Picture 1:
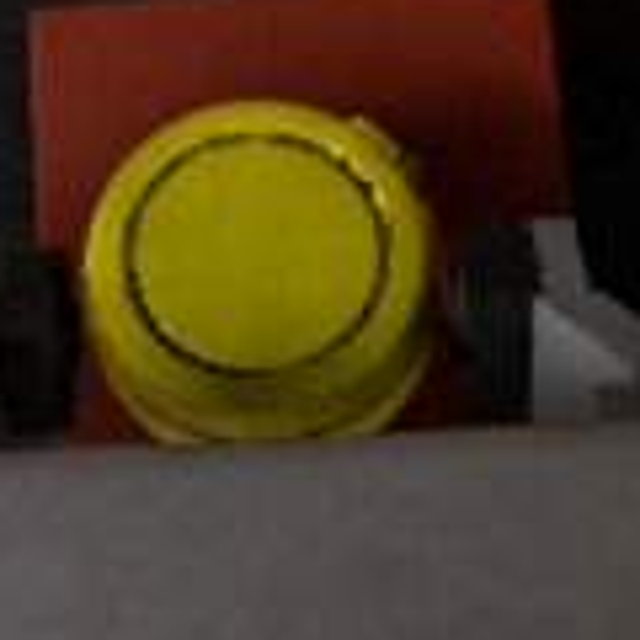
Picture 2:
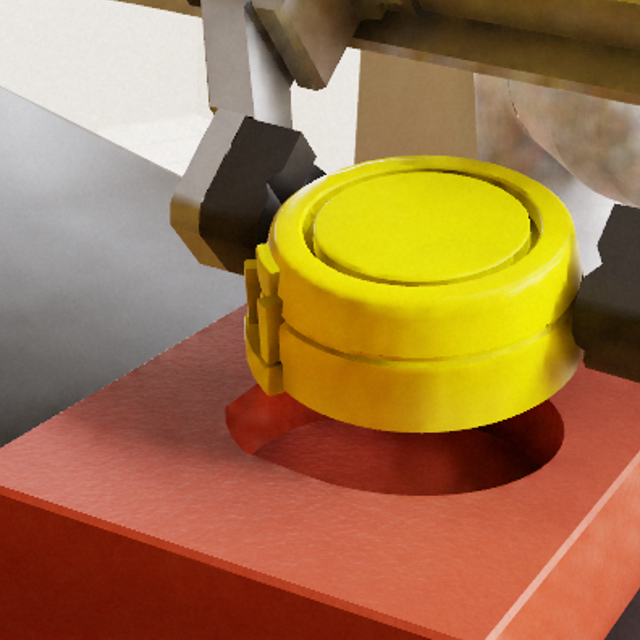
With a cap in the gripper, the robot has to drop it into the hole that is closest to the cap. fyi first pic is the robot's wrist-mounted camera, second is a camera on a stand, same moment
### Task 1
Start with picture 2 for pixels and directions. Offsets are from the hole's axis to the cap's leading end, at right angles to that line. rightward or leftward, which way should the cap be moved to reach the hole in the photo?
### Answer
leftward
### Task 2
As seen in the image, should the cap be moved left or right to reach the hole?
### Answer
Left
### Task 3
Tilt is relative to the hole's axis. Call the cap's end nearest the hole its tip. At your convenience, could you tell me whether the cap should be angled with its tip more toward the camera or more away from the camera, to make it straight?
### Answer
Toward
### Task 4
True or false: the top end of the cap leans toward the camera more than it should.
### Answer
True
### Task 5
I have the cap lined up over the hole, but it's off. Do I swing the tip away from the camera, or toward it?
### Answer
Toward the camera.
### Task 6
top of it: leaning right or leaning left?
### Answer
left
